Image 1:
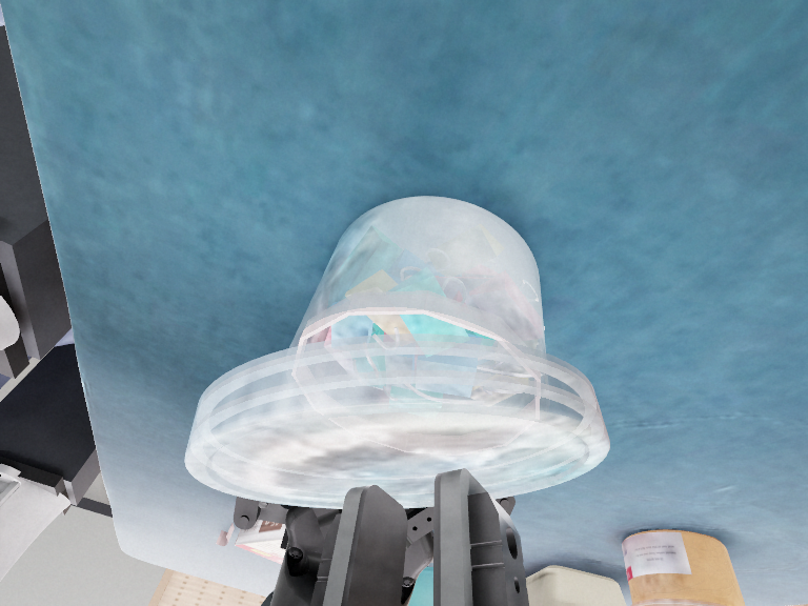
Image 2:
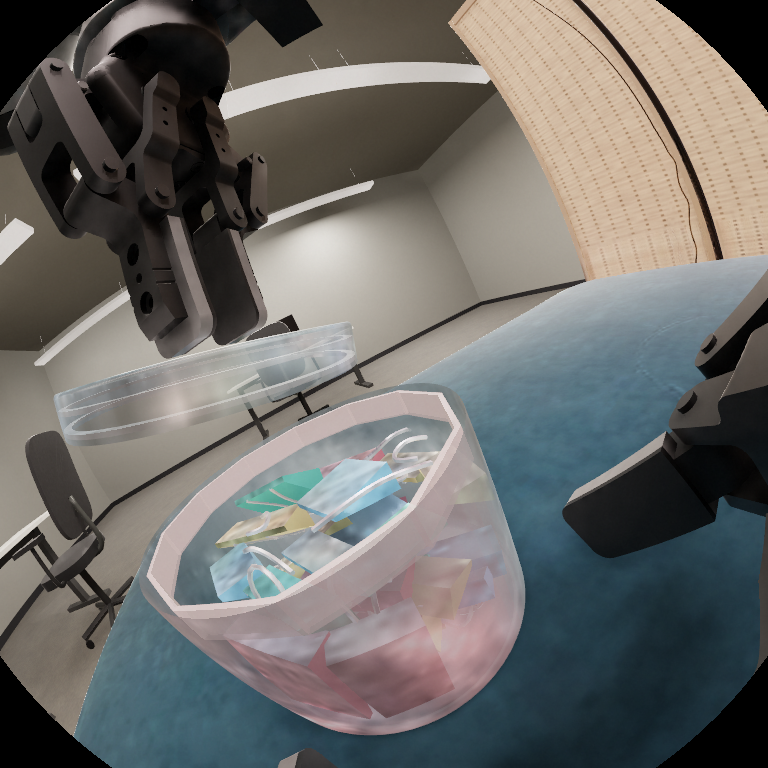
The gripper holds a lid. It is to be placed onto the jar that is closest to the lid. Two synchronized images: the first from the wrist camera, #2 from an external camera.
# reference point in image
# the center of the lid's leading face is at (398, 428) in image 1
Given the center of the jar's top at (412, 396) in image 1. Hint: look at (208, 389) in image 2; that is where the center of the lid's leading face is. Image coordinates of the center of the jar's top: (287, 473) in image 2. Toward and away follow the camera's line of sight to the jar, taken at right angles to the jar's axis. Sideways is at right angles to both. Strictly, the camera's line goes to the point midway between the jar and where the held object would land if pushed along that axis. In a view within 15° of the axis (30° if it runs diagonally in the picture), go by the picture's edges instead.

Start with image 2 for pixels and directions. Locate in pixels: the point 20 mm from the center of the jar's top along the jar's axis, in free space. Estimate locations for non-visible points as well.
(249, 408)

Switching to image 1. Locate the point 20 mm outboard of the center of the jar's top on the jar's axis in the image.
(403, 446)

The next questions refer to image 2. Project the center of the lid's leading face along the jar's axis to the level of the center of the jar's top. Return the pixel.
(251, 464)

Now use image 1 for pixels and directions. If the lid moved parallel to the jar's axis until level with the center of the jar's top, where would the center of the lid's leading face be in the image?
(415, 345)

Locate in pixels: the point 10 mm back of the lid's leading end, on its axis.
(400, 466)

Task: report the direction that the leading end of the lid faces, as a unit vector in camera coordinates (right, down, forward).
[-0.04, -0.82, 0.57]

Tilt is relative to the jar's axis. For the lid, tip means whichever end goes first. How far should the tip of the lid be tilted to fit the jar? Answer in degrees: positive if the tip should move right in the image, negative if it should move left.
+13°

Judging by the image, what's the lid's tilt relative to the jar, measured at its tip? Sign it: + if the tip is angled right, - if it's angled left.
-13°

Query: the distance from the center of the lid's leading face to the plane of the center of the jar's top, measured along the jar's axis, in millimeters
29

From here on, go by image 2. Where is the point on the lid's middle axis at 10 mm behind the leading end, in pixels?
(202, 360)

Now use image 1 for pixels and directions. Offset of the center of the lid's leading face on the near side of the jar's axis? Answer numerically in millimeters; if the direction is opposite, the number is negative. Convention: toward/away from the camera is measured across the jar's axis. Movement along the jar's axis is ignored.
30

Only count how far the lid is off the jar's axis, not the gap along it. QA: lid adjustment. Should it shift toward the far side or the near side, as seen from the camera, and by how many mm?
Far side, 30 mm

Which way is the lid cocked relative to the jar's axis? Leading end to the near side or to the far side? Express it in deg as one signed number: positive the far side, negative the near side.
-9

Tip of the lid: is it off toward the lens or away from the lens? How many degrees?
Toward the lens, 9°

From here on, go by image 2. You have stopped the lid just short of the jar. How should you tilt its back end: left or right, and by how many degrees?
Left, 14°

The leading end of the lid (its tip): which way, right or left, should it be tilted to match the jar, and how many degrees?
Right, 14°
